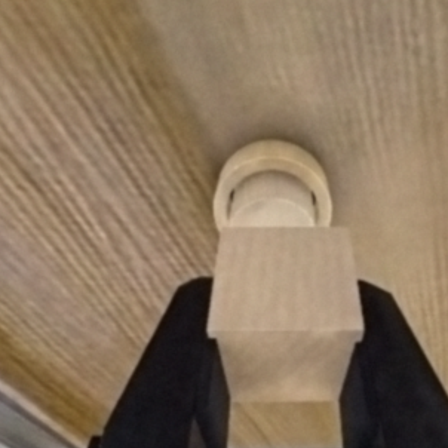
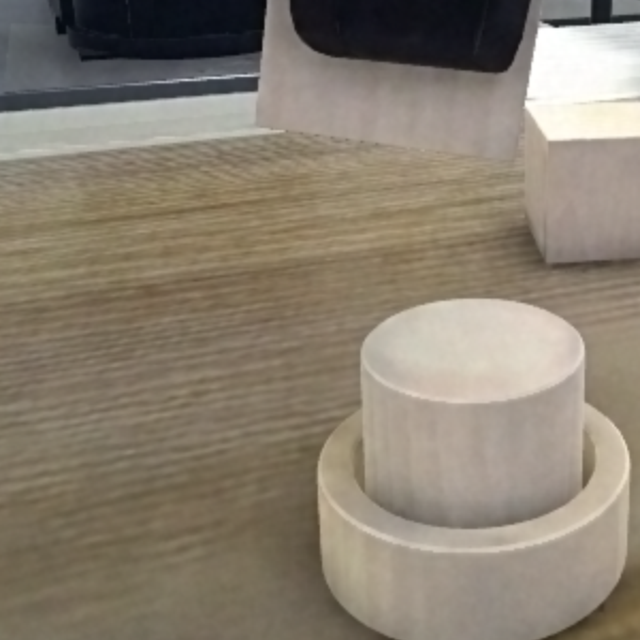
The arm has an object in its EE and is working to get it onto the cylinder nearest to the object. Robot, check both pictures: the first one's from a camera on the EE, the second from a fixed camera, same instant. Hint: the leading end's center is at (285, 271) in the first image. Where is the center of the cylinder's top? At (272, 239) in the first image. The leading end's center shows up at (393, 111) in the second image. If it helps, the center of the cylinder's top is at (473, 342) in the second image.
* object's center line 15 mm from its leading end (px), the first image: (285, 317)
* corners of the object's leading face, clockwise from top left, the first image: (220, 225), (349, 226), (337, 307), (233, 307)
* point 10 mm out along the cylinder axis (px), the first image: (272, 257)
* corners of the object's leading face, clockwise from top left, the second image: (290, 67), (504, 99), (515, 164), (253, 128)
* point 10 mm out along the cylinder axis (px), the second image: (473, 272)
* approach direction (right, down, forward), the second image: [-0.02, 0.96, 0.29]
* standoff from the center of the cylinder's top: 30 mm
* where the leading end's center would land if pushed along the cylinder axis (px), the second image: (399, 331)
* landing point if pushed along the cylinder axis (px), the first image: (284, 212)
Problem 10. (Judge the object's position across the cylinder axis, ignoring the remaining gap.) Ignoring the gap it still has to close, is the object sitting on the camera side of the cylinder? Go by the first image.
Yes
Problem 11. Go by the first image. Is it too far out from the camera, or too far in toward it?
Too far in toward the camera, 10 mm.
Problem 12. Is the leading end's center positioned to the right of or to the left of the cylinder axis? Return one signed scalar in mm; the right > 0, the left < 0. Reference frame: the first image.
+4
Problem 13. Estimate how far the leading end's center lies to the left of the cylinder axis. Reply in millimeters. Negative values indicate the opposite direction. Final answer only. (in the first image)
-4
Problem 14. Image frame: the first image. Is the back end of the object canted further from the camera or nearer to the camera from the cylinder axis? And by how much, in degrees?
9 deg further
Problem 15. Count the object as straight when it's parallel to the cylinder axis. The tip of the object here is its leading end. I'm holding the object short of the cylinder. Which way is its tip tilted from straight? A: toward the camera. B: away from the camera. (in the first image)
A
